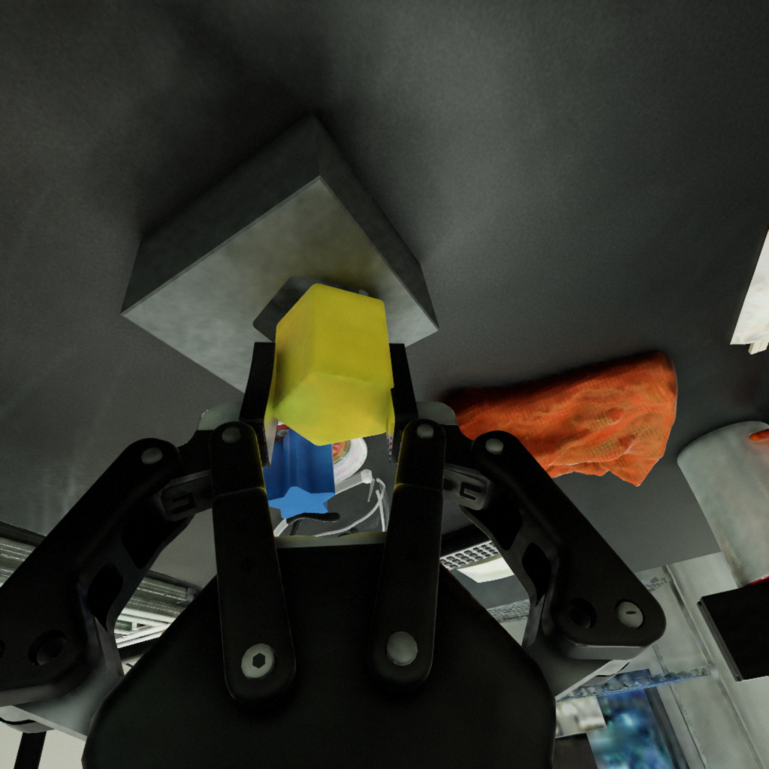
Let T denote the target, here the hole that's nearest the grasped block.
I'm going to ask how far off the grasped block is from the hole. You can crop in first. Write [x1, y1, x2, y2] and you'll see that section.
[210, 190, 490, 470]
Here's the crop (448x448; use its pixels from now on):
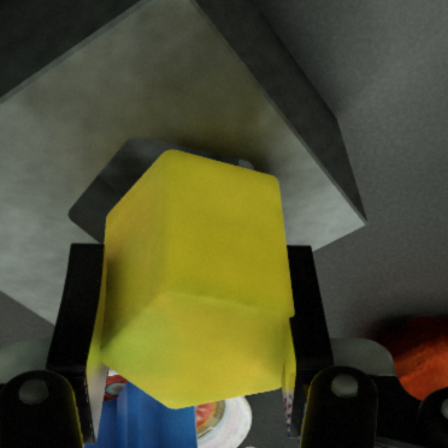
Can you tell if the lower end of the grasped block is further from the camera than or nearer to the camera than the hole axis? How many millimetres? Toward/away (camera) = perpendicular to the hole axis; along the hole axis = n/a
further, 0.5 mm
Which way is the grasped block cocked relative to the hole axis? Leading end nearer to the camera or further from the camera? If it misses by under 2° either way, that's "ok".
ok
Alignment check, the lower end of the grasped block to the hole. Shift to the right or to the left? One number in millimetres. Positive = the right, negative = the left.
-6.7
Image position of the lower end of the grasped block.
x=199, y=217
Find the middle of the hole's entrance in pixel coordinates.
x=169, y=211
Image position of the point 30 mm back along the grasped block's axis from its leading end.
x=201, y=318
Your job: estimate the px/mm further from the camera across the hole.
3.1
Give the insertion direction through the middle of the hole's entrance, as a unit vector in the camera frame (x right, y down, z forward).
[-0.14, -0.78, 0.61]
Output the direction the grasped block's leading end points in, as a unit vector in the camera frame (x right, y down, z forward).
[-0.08, -0.77, 0.63]
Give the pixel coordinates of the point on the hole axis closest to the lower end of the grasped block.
x=169, y=218
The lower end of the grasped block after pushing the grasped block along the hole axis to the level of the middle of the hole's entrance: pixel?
x=198, y=210
